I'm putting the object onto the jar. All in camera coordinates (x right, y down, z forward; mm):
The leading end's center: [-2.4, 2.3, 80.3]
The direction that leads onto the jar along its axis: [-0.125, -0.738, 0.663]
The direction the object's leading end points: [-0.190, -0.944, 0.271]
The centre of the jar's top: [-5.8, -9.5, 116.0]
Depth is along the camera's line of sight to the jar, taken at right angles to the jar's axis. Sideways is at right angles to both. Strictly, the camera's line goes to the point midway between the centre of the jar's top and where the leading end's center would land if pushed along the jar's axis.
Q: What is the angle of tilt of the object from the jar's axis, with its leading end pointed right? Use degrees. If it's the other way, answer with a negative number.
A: -3
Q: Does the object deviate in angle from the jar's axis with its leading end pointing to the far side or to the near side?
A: near side
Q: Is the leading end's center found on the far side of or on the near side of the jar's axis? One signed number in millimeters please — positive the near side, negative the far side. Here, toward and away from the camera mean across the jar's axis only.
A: +18.7
